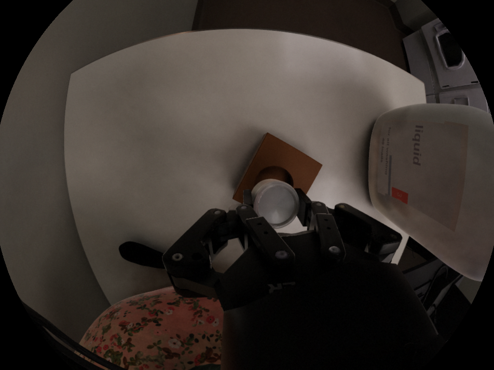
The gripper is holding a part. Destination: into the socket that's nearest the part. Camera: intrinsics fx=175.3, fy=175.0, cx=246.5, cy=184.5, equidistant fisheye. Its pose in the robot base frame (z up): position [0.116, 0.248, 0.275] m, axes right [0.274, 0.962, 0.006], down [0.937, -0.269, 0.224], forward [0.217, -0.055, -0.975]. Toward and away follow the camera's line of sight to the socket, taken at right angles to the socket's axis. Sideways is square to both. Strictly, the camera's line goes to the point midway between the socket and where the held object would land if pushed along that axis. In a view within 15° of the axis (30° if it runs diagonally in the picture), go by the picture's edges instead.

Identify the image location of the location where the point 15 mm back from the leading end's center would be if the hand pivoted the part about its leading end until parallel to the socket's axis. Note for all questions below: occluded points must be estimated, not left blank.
(273, 205)

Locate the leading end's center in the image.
(271, 200)

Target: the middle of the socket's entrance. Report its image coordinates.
(273, 186)

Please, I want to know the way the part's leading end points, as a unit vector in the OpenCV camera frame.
[-0.02, -0.11, 0.99]

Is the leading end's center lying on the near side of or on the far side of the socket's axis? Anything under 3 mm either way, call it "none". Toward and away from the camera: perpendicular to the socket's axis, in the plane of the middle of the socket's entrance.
far side

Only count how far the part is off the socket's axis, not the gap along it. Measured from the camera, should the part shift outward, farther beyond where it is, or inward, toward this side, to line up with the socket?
Inward

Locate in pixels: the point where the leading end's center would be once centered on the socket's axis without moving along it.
(277, 191)

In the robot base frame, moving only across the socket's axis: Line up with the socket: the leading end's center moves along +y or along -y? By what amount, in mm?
8.5 mm +y

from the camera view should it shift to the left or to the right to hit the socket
to the right

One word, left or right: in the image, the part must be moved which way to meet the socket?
right

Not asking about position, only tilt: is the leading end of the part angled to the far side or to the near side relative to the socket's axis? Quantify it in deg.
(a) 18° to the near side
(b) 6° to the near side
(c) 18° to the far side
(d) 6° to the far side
d

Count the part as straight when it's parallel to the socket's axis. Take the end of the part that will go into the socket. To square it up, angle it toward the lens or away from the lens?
Toward the lens

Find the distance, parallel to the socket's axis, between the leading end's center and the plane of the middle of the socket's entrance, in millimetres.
Can't tell exactly from this far: roughly 6 to 27 mm. A closer look would help.

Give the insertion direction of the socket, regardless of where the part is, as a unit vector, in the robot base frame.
[0.00, 0.00, -1.00]

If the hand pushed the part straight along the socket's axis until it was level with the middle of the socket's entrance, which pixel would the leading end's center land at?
(268, 194)
